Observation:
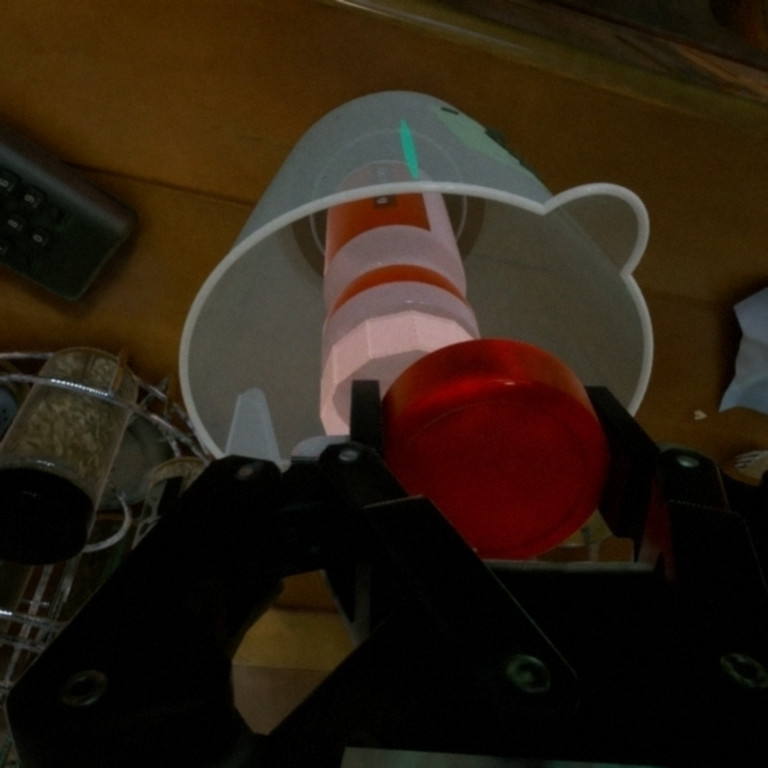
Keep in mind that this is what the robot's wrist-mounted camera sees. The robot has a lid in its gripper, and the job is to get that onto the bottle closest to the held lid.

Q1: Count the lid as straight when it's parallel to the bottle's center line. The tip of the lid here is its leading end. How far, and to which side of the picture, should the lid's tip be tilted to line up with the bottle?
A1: 2° to the left
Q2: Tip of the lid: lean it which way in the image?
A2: Left
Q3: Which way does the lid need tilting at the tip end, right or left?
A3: Left
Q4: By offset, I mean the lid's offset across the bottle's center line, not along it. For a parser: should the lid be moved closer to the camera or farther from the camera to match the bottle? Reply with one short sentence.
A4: It should be moved farther from the camera.
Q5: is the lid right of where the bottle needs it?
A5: yes
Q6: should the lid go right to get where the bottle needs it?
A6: no
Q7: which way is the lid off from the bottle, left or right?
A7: right
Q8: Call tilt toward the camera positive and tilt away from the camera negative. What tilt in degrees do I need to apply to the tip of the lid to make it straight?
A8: +10°
